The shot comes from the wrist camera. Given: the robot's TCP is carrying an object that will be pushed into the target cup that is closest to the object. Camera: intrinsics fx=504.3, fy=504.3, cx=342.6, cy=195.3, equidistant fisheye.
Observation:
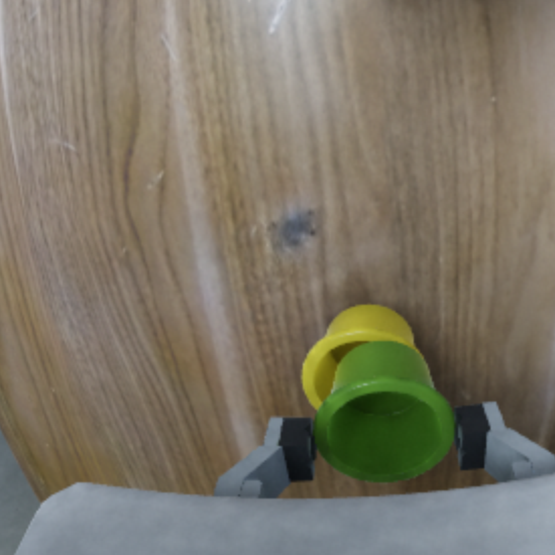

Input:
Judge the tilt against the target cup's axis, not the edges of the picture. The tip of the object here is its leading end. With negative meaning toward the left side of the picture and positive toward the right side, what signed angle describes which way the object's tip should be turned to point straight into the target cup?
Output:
+3°
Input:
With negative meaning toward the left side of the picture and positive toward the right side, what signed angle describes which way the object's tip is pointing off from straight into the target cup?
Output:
-3°
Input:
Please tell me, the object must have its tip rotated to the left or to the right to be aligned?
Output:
To the right.
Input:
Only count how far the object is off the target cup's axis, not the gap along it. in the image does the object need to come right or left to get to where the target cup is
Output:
left
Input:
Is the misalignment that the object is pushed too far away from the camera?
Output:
No
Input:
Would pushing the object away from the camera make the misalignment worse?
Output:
No
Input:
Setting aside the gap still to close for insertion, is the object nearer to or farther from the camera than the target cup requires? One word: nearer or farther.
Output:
nearer
